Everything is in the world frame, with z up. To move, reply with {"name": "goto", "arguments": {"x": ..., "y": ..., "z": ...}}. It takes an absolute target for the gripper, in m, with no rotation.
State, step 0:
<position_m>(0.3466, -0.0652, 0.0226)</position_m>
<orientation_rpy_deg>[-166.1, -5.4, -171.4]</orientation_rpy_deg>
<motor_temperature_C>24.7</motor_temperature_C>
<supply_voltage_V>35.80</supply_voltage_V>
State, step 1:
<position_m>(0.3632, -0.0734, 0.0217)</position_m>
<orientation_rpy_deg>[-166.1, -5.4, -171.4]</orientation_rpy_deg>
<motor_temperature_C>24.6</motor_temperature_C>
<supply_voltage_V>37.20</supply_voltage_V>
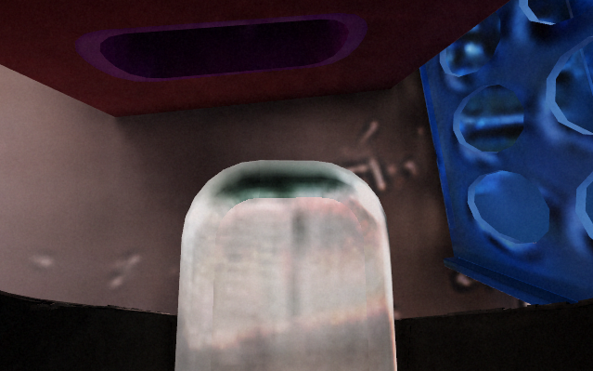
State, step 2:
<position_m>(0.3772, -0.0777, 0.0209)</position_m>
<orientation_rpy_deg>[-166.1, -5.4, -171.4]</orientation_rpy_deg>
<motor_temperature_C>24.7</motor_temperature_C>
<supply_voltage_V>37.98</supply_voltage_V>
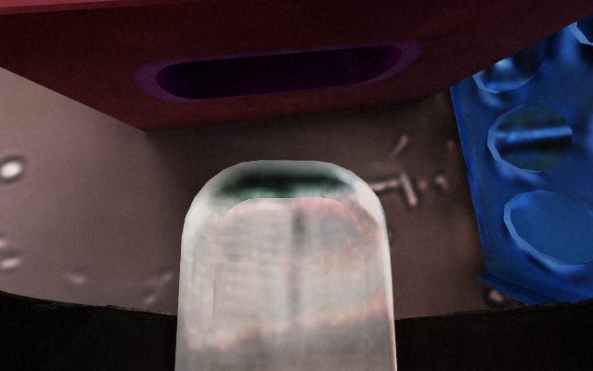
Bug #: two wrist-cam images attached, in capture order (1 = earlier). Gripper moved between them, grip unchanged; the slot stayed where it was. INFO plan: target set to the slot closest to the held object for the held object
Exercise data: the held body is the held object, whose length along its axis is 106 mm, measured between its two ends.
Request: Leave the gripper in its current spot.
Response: {"name": "goto", "arguments": {"x": 0.3772, "y": -0.0777, "z": 0.0209}}
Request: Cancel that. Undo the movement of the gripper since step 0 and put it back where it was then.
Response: {"name": "goto", "arguments": {"x": 0.3466, "y": -0.0652, "z": 0.0226}}
